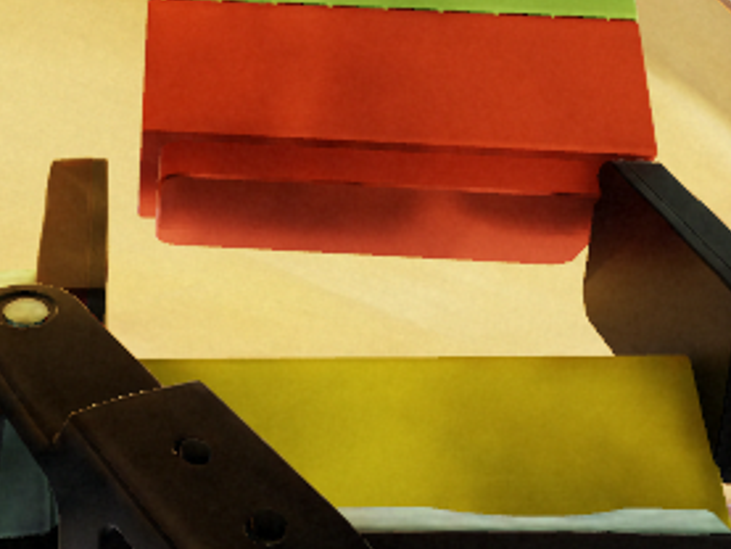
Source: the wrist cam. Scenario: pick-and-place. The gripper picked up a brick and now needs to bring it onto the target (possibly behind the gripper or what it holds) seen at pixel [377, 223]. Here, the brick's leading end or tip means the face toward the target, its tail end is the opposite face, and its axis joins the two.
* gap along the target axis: 25.2 mm
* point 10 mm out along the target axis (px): [380, 297]
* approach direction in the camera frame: [0.06, -0.89, 0.46]
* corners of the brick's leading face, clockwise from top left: [90, 357], [695, 353], [592, 422], [89, 425]
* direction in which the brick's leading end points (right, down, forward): [-0.01, -0.88, 0.48]
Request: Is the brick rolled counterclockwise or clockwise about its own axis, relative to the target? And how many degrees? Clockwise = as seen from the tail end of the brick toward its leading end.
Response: clockwise, 1°
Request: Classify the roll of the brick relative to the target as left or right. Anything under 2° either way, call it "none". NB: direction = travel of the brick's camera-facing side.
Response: none
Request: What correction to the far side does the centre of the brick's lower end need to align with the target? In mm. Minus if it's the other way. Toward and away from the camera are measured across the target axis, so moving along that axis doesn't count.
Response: 12.3
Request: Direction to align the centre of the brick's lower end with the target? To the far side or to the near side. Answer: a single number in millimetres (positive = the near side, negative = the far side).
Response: -12.3
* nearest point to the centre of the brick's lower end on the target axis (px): [385, 416]
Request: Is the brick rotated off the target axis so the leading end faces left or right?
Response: left
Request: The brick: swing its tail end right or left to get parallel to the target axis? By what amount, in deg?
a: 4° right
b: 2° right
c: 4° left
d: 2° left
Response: c
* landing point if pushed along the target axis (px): [358, 189]
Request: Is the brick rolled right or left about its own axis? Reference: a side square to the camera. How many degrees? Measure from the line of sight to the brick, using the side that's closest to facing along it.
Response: right, 12°
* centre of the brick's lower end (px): [365, 393]
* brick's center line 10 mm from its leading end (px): [375, 482]
